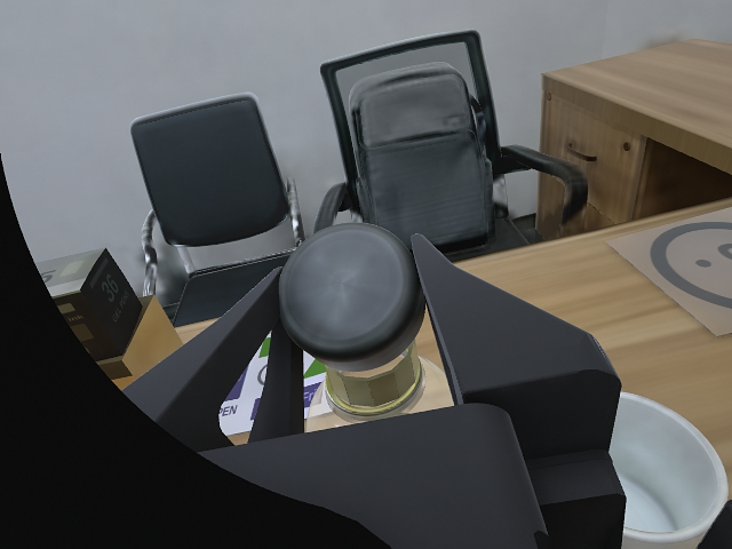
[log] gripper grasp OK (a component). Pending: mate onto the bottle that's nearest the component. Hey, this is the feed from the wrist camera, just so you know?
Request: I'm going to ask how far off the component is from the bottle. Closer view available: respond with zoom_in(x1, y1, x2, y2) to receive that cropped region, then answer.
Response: zoom_in(190, 220, 490, 520)
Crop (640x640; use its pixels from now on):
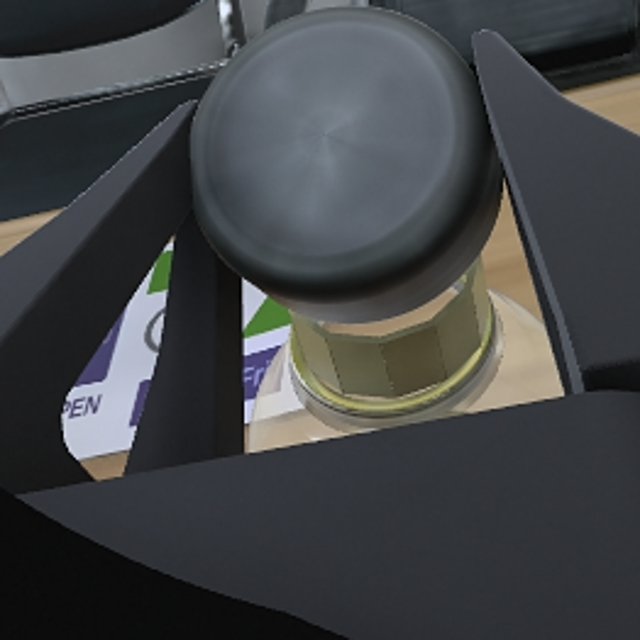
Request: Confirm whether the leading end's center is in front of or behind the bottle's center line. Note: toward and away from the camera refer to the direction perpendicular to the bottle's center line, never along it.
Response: in front
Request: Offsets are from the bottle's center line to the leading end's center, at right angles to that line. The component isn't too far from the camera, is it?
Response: No, it isn't.
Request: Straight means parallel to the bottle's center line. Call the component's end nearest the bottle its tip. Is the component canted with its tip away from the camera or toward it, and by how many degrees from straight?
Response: Tip away from the camera, 29°
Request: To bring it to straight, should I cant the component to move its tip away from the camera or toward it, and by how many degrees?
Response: Tip toward the camera, 29°
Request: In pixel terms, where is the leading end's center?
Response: (360, 180)
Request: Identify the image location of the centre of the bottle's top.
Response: (378, 264)
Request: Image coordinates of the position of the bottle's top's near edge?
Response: (397, 339)
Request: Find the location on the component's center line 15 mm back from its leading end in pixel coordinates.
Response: (332, 143)
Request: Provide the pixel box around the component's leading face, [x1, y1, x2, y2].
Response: [225, 52, 505, 325]
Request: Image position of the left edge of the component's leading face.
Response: (226, 223)
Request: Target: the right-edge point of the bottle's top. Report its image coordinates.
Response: (476, 239)
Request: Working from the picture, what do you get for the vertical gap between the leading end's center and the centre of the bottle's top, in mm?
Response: 31.0 mm
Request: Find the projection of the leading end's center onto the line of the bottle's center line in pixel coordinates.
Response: (343, 125)
